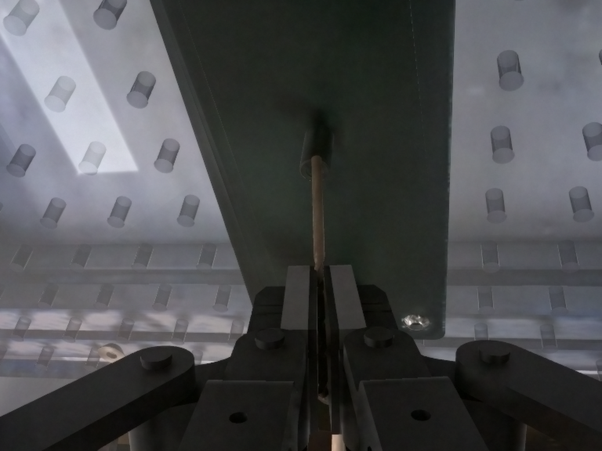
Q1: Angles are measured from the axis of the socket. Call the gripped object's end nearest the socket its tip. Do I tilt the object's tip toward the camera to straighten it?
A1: No.

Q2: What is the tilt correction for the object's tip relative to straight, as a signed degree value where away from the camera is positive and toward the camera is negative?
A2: +12°

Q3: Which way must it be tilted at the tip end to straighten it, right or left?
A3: right

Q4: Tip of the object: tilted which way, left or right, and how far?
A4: 8° to the left

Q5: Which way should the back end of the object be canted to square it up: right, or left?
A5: It should be canted left.

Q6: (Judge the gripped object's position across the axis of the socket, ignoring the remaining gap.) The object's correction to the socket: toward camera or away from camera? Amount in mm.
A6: Away from camera, 6 mm.

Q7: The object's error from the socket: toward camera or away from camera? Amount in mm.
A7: Toward camera, 6 mm.

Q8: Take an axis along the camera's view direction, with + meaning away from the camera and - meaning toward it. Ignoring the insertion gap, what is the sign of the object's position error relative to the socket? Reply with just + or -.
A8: -
